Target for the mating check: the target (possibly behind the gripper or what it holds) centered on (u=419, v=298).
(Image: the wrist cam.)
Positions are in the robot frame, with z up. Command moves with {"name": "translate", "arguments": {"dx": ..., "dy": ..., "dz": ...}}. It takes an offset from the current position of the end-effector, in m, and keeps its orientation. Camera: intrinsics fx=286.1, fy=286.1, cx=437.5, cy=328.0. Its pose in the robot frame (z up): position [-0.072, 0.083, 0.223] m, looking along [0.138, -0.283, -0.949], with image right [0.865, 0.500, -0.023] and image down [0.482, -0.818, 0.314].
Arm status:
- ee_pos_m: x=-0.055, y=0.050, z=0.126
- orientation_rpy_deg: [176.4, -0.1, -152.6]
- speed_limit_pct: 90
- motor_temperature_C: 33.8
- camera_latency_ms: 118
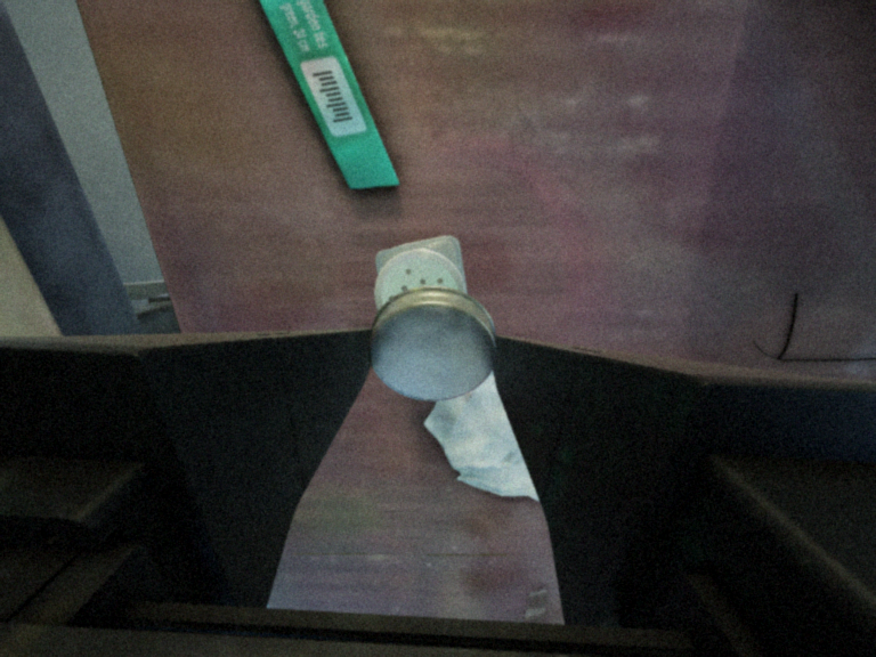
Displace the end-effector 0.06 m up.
{"name": "translate", "arguments": {"dx": 0.000, "dy": 0.000, "dz": 0.060}}
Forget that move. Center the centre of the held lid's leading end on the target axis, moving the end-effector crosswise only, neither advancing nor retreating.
{"name": "translate", "arguments": {"dx": -0.011, "dy": 0.006, "dz": 0.000}}
